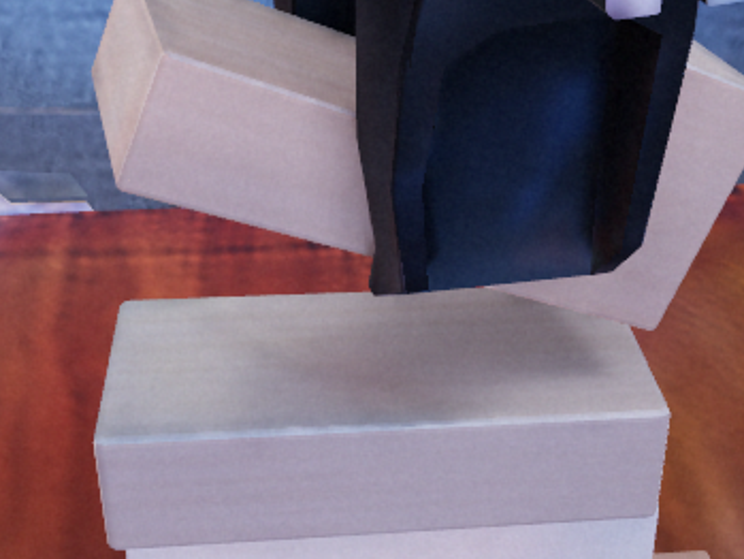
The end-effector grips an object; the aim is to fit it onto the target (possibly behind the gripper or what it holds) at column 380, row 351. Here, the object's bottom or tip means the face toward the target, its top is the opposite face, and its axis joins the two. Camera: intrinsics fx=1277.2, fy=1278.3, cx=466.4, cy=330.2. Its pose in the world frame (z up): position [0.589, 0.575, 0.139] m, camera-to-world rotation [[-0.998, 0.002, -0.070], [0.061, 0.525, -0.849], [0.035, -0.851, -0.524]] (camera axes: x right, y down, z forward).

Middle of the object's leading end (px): (376, 206)
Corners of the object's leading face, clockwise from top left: (88, 74), (555, 216), (655, 334), (114, 191)
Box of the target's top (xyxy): [87, 277, 677, 444]
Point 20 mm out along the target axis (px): (380, 192)
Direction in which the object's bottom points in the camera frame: [-0.40, 0.84, 0.37]

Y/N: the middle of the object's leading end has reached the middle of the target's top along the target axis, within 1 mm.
No
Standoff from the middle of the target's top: 18 mm
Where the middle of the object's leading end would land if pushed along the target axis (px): (376, 347)

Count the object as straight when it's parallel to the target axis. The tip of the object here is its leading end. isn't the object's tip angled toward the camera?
yes

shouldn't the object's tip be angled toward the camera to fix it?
no

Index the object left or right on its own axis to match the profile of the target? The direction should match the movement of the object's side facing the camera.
Left

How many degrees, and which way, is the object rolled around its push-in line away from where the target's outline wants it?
11° counterclockwise.

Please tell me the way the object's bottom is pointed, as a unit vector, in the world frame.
[0.38, 0.10, -0.92]

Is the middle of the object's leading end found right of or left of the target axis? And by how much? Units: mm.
0 mm

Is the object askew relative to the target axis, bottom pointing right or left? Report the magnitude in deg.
Left, 22°

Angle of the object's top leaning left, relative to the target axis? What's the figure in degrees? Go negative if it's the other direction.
-22

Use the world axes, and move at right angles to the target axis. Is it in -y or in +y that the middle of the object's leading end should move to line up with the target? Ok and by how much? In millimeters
+y, 1 mm

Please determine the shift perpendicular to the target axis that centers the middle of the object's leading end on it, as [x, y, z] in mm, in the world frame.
[-0.4, 0.8, 0.0]
